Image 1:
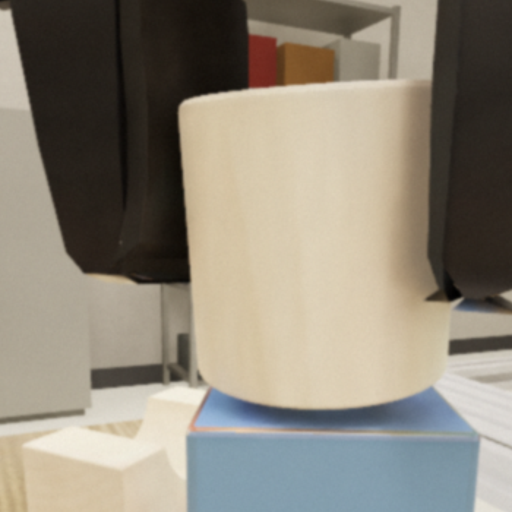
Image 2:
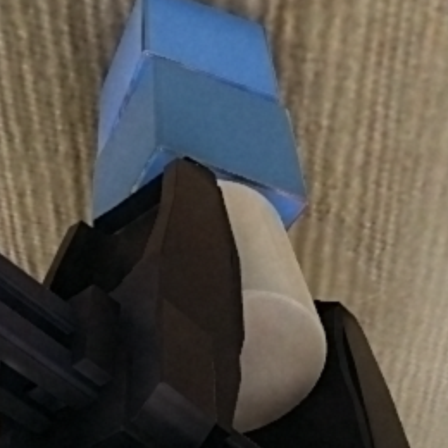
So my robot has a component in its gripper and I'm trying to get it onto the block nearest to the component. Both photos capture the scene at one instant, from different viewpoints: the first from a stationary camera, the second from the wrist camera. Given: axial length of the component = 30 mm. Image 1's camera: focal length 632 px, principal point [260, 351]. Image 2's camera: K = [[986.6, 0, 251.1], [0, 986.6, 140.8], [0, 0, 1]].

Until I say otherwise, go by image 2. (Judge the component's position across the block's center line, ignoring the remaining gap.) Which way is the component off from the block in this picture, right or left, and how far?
Right, 1 mm

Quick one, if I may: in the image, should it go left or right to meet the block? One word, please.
left

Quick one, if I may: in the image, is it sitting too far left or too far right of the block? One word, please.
right

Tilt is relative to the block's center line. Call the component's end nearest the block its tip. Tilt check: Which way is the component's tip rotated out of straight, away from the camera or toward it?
The tip is rotated 5° away from the camera.

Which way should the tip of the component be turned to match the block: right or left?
Right

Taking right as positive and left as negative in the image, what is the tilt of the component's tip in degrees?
-6°

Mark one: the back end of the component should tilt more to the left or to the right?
left
